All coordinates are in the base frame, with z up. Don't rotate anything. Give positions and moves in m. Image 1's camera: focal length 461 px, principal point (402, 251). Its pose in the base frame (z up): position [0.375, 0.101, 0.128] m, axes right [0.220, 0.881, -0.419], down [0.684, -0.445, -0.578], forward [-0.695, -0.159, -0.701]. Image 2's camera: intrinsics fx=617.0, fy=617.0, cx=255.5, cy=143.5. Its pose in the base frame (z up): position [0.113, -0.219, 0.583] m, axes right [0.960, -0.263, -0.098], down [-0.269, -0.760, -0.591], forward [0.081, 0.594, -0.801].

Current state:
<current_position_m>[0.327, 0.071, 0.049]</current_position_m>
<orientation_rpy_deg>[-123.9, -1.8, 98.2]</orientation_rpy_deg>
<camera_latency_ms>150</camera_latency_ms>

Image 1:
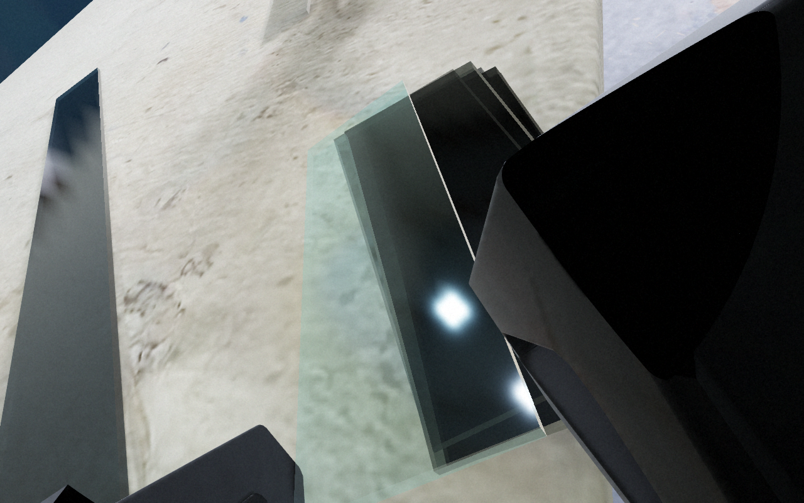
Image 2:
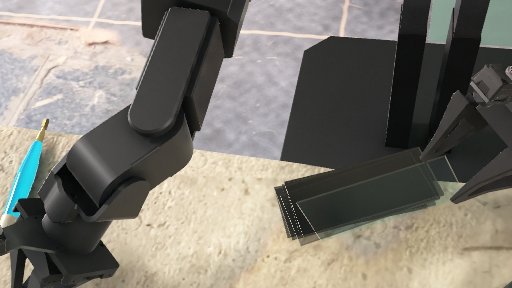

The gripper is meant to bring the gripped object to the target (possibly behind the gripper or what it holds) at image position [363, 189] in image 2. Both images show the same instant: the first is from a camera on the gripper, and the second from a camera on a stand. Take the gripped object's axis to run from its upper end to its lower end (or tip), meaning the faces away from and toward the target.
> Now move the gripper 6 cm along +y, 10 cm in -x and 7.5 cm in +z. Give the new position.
[0.227, 0.131, 0.124]
